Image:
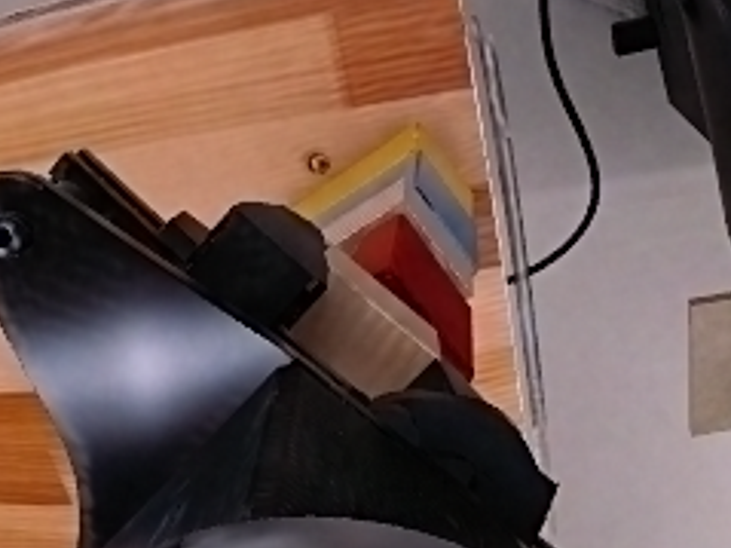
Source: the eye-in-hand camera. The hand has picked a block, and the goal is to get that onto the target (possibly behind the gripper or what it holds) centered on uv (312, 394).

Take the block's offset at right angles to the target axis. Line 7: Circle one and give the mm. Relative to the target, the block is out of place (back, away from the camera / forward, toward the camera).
Forward, toward the camera, 19 mm
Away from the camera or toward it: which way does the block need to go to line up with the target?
away
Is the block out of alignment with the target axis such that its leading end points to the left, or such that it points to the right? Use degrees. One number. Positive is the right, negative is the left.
-1.2
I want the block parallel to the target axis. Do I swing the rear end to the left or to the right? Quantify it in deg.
left, 1.2°
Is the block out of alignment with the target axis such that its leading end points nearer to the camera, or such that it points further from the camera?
further
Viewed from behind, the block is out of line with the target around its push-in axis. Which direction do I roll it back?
Clockwise
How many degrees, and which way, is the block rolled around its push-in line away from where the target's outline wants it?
14.3° counterclockwise.
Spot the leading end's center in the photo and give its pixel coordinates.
(328, 340)
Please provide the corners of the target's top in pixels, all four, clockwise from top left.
(161, 401), (391, 267), (477, 381), (248, 495)
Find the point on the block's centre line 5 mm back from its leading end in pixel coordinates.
(325, 349)
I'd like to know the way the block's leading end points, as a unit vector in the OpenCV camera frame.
[0.04, -0.15, 0.99]
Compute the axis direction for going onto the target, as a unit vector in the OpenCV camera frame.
[0.11, -0.33, 0.94]
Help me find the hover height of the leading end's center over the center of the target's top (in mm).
8 mm
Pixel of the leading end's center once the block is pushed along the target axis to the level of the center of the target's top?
(333, 320)
